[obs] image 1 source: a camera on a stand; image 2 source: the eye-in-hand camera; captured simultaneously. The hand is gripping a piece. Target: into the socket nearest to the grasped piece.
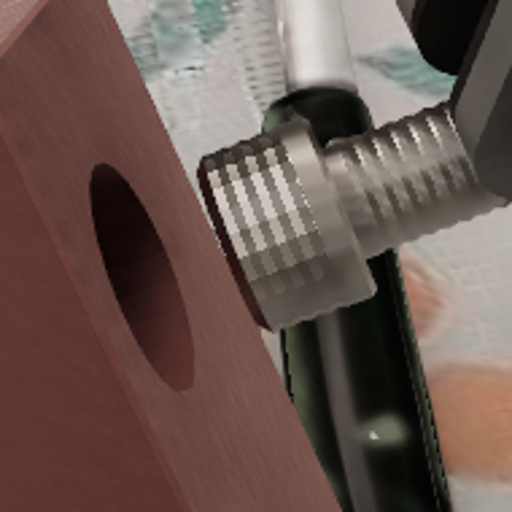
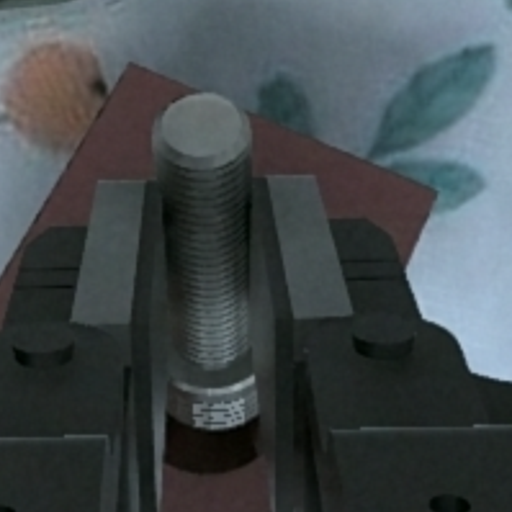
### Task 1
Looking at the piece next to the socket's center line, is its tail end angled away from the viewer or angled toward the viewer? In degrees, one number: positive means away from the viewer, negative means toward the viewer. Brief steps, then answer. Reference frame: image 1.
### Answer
Leading end at (227, 247)
10 mm back along its center line: (342, 203)
If it were straight, that would be at (342, 205)
The difference has a component of 2.6 px away from the viewer
At about 1.79 px/mm, that's 2.6 / 1.79 = 1.5 mm
Its tail end leans asin(1.5 / 10) = 9° that way, so its leading end points toward the viewer
Answer: 9
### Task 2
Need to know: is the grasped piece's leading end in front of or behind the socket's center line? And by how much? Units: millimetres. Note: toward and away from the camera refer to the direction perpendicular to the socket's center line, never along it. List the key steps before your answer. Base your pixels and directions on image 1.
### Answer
Image 1: leading end at (227, 247), socket at (144, 276)
Image 2: leading end at (214, 375), socket at (204, 398)
Let g be the gap along the axis, d the offset away from image 1's camera, and s the offset downward in image 1
s ≈ 0.1 mm
In image 1 it looks 7.3 mm out along the axis: 0.97 g + 0.26 d = 7.3
In image 2 it looks 0.6 mm across the axis (right is positive): -0.87 d + 0.5 s = 0.6
Solving: g = 7.7 mm, d = -0.6 mm
Answer: in front, 0.6 mm
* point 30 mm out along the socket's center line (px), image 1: (489, 149)
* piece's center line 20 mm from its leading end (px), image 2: (209, 288)
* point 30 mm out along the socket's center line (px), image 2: (228, 290)
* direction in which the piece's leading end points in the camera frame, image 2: [0.05, 0.57, 0.82]
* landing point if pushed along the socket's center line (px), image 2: (208, 399)
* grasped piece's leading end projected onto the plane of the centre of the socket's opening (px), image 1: (143, 278)
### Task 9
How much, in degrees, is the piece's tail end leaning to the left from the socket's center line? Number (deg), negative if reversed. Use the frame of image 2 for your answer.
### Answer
8
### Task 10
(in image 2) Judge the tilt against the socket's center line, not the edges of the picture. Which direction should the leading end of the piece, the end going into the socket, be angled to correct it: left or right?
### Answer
left
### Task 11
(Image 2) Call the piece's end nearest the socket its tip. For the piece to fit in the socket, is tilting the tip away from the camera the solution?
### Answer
Yes
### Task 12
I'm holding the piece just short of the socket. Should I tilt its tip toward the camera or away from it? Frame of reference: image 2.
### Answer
Away from the camera.
